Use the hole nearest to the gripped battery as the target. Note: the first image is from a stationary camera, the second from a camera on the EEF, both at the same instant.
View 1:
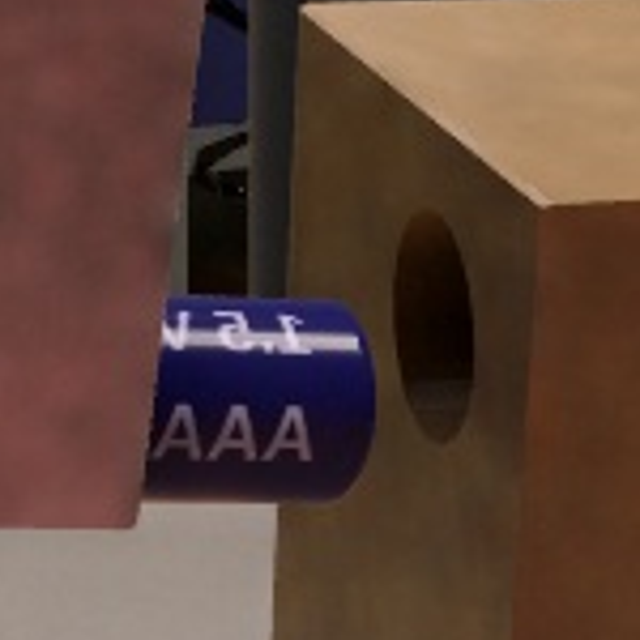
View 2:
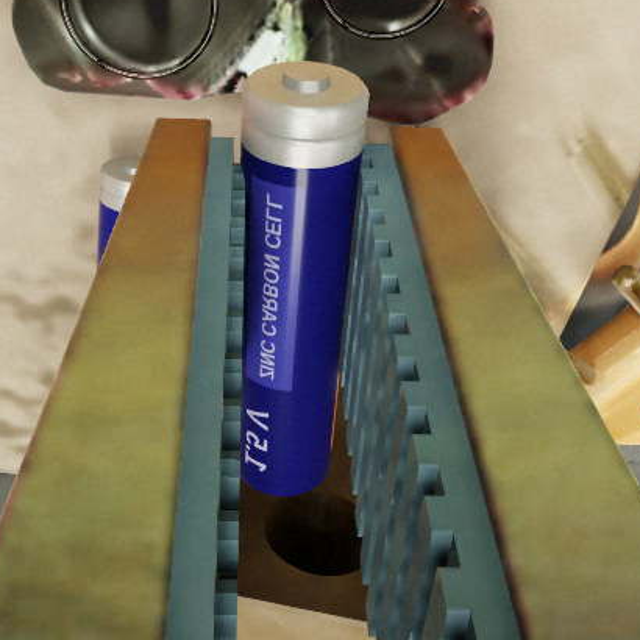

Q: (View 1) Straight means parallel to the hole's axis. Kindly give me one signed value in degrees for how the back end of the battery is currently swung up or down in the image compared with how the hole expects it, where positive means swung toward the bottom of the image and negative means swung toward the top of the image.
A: -5°

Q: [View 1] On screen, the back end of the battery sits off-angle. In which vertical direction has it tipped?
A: Up

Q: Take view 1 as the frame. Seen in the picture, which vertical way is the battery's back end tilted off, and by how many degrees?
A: Up, 5°

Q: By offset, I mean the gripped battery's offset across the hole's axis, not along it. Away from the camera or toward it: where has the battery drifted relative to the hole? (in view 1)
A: Toward it

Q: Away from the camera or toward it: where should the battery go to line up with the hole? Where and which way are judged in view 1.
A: Away from it

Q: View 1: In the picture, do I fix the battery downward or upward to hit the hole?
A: Fix it upward in the picture.

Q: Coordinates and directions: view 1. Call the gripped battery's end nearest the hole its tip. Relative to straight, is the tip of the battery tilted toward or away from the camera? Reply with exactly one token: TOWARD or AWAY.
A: AWAY

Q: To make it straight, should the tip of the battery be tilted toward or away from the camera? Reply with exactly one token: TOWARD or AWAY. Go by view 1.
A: TOWARD
